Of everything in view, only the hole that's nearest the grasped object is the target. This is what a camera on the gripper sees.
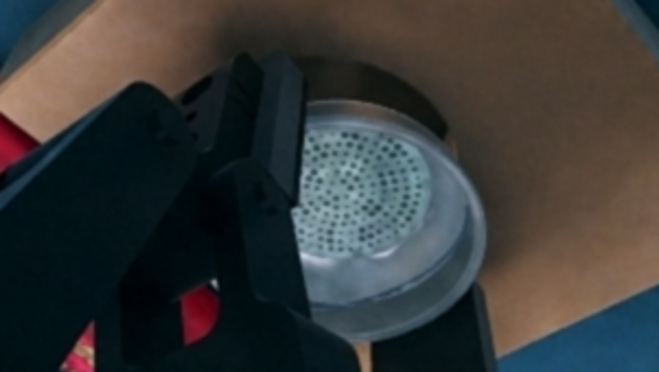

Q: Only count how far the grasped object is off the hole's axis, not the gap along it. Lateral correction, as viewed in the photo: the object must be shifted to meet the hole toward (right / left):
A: Left

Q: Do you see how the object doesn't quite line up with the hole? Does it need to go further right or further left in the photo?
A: It needs to go further left.

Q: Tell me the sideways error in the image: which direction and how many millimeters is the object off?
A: Right, 4.3 mm

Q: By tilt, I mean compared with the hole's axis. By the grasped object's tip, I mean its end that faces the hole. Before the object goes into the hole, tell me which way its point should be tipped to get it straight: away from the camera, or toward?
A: Toward

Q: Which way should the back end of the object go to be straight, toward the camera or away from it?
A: Away from the camera, by 4°.

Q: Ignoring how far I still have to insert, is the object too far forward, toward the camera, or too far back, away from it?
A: It's too far back.

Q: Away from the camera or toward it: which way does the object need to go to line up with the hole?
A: toward
